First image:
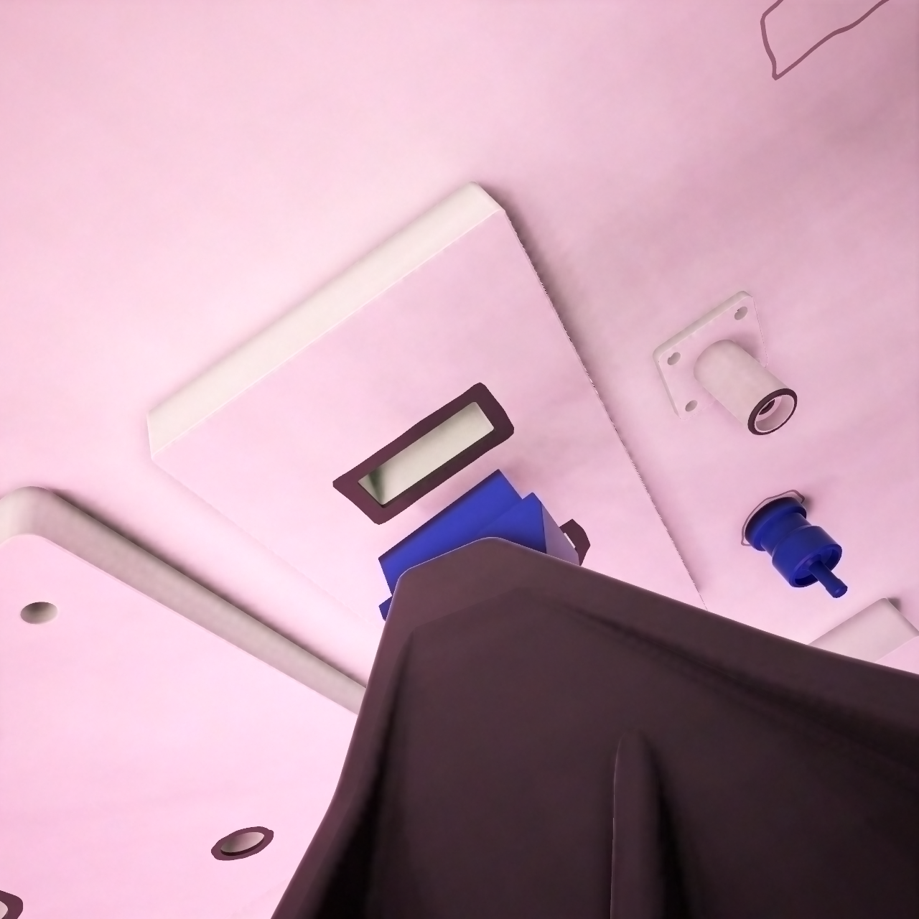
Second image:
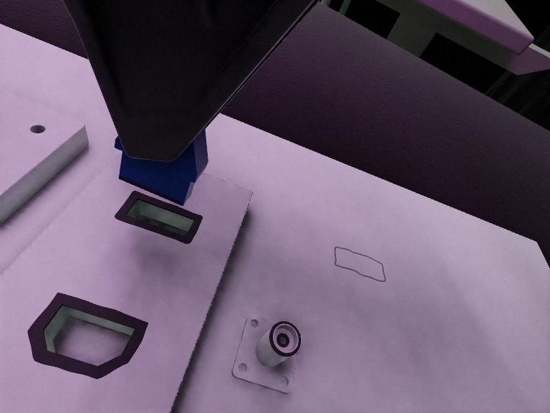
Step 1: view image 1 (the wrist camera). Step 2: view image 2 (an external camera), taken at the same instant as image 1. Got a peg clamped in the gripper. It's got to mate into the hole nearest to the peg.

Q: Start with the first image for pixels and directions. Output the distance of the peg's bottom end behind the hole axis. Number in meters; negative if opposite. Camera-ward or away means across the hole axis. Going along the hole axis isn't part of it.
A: 0.0000
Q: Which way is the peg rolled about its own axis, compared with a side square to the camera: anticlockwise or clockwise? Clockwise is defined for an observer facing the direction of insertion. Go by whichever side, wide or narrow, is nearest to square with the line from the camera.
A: Anticlockwise
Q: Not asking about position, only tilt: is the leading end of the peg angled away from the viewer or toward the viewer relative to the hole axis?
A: Away
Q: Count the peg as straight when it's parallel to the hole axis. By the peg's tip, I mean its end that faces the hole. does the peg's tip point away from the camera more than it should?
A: yes
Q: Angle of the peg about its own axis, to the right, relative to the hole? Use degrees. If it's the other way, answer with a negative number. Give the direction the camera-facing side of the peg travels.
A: 0
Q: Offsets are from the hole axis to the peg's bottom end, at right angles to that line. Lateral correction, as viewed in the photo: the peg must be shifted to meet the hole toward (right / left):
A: Right
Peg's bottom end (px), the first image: [451, 529]
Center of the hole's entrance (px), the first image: [427, 456]
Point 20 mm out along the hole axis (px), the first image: [483, 561]
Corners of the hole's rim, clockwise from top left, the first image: [355, 482], [475, 399], [497, 431], [383, 509]
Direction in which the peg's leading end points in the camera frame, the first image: [-0.29, -0.43, 0.86]
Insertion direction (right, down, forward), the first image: [-0.36, -0.62, 0.70]
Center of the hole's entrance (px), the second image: [161, 216]
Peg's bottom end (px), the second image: [156, 187]
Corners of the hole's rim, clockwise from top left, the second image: [137, 197], [195, 219], [185, 236], [124, 214]
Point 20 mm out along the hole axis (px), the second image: [161, 173]
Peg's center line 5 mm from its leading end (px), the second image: [159, 172]
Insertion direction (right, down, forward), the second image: [-0.30, 0.60, 0.74]
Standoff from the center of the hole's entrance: 0.0134 m
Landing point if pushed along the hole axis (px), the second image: [156, 214]
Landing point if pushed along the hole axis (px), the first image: [417, 462]
